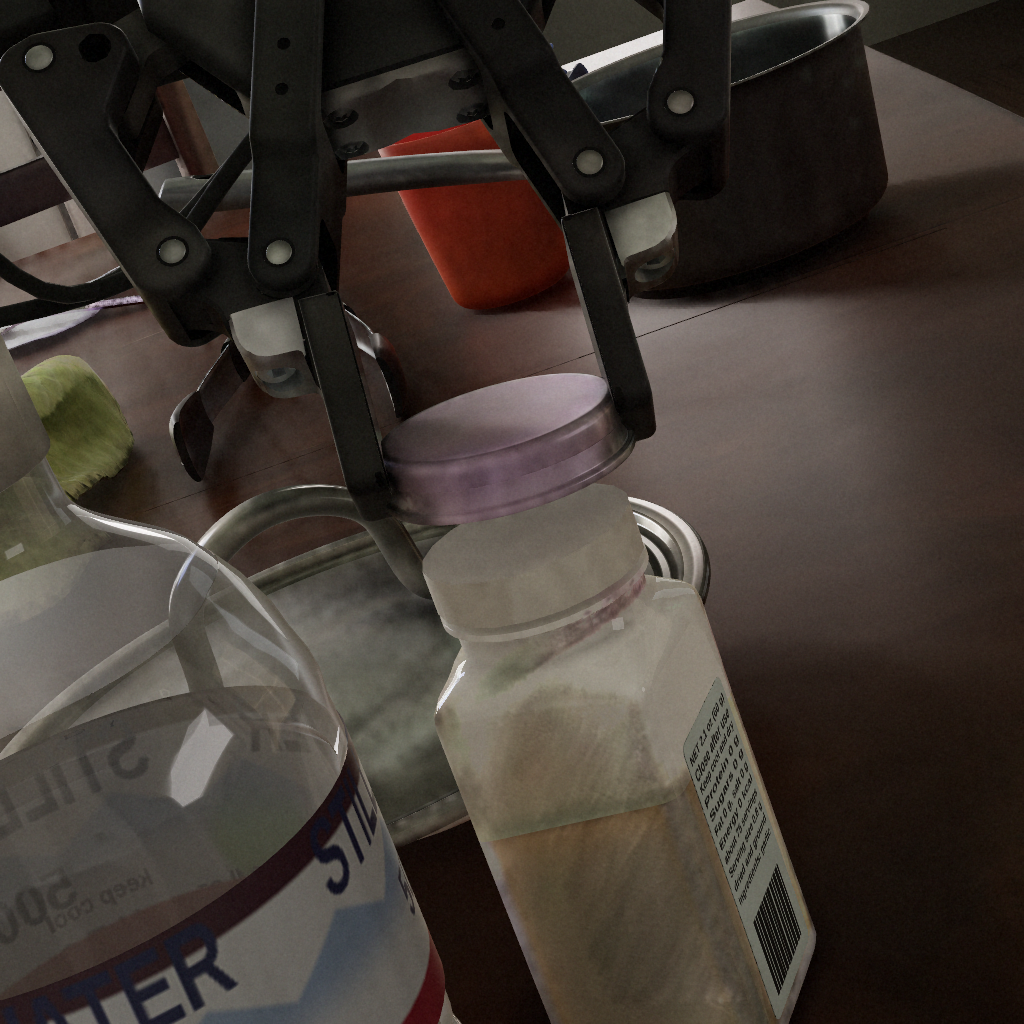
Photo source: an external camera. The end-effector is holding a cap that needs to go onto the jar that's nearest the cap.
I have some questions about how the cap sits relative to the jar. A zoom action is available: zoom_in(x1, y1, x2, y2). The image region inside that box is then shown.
zoom_in(300, 320, 690, 710)
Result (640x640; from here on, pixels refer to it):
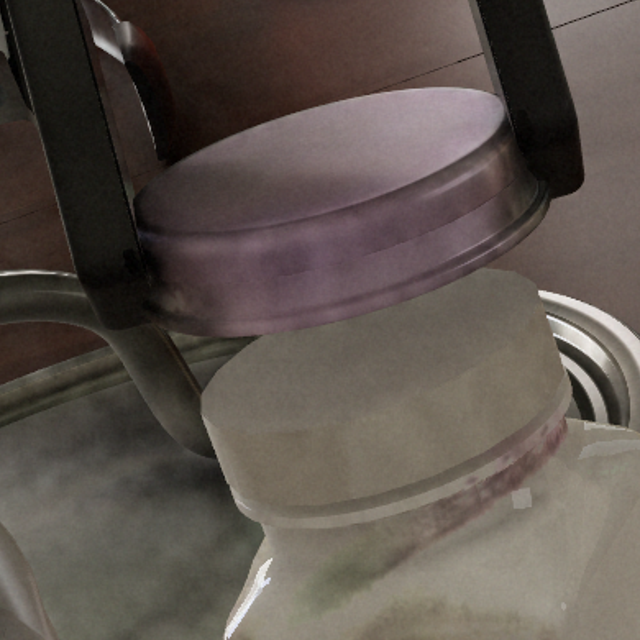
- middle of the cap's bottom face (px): (346, 252)
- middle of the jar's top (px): (368, 347)
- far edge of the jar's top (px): (349, 293)
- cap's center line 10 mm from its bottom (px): (320, 165)
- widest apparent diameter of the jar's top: 357 px
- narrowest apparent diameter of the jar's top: 120 px
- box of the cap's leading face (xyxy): [143, 170, 552, 342]
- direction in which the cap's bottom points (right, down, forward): [0.27, 0.91, 0.32]
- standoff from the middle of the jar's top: 12 mm
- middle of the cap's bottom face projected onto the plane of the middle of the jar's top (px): (383, 356)
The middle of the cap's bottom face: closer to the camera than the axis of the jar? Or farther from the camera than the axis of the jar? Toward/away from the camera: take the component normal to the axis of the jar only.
closer
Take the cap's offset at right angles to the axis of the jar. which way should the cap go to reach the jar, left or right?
left
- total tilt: 3°
